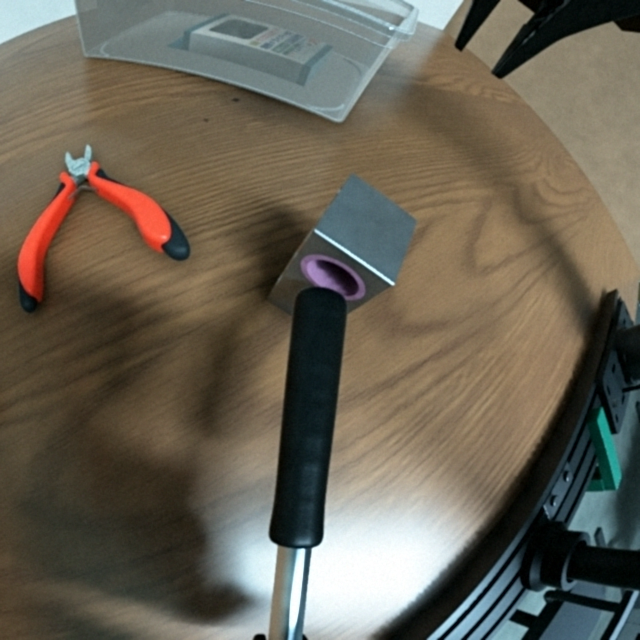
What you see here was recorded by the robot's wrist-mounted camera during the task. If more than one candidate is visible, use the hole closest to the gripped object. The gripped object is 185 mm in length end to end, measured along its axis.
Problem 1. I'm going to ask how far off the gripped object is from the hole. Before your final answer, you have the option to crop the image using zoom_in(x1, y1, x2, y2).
zoom_in(160, 200, 440, 480)
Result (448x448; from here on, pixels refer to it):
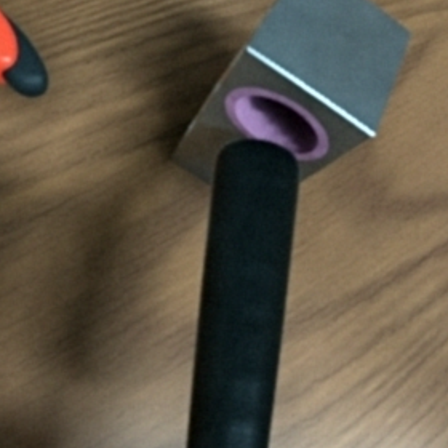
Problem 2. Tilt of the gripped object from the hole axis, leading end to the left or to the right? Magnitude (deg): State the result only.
Left, 18 deg
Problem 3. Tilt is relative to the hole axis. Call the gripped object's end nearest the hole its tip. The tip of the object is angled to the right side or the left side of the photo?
It is angled to the left side.
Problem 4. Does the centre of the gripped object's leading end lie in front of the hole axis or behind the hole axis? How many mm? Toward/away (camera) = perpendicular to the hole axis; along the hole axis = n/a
Behind, 0.5 mm
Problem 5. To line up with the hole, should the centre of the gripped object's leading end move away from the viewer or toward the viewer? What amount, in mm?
Toward, 0.5 mm
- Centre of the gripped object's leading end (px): (259, 151)
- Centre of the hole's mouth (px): (276, 125)
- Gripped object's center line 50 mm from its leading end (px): (234, 379)
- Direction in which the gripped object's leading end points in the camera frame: [0.10, -0.89, 0.44]
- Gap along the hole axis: 7.7 mm
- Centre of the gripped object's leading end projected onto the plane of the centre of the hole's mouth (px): (273, 125)
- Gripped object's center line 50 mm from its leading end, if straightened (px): (154, 355)
